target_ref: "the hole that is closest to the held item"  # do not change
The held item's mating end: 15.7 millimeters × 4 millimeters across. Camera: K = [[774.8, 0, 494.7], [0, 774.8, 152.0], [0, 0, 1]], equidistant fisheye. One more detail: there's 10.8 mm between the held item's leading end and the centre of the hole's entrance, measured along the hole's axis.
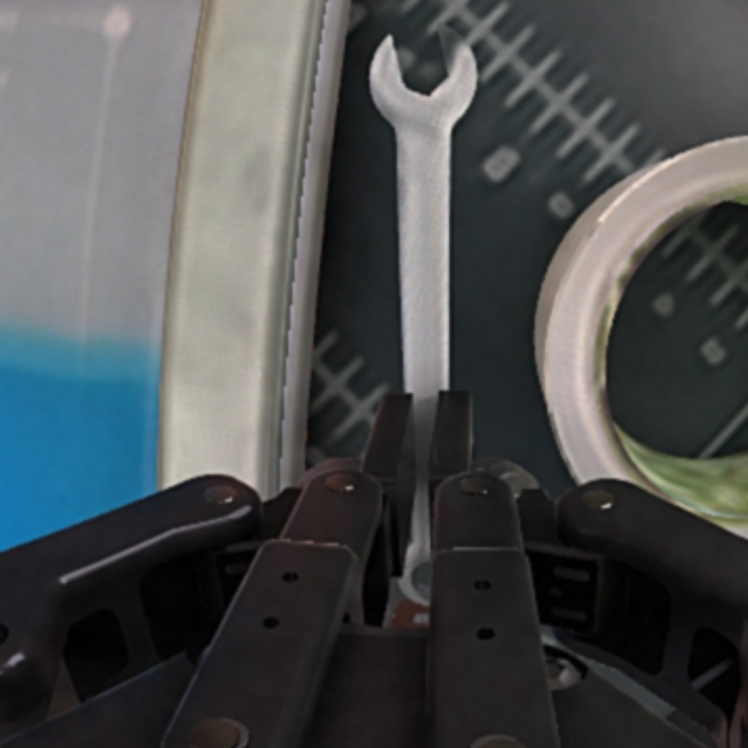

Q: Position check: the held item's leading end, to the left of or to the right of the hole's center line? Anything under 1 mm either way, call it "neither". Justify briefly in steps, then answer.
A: Leading end at [432, 601], hole at [451, 619]
Gap along the axis ≈ 10.8 mm
Pushed straight in, it lands at [434, 639]
Its miss has a component of 17.5 px to the left
Scale that way ≈ 4.11 px/mm
Offset = 17.5 / 4.11 = 4.3 mm
Answer: left
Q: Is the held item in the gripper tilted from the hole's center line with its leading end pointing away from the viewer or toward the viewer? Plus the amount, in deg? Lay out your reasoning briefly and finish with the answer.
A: If it were straight, the held item would be seen about 63° from end-on
It's seen about 53° from end-on
Its back end leans 63 - 53 = 10° toward the viewer, so its leading end points away from the viewer
Answer: 10° away
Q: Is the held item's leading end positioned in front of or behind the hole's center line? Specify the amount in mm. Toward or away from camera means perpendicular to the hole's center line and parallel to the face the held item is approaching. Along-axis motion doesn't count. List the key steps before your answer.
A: Leading end at [432, 601], hole at [451, 619]
Gap along the axis ≈ 10.8 mm
Pushed straight in, it lands at [434, 639]
Its miss has a component of 20.0 px toward the viewer
Scale that way ≈ 1.89 px/mm
Offset = 20.0 / 1.89 = 10.6 mm
Answer: 10.6 mm in front
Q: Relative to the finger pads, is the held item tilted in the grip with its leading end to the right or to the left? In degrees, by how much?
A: 0°
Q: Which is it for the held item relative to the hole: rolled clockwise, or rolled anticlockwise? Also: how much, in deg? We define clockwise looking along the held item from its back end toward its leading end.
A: 3° anticlockwise
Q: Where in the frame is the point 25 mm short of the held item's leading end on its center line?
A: [429, 514]
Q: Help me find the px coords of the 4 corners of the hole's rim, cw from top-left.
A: [419, 614], [484, 614], [483, 623], [417, 622]
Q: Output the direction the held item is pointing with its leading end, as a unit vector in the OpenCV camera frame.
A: [0.00, 1.00, 0.07]
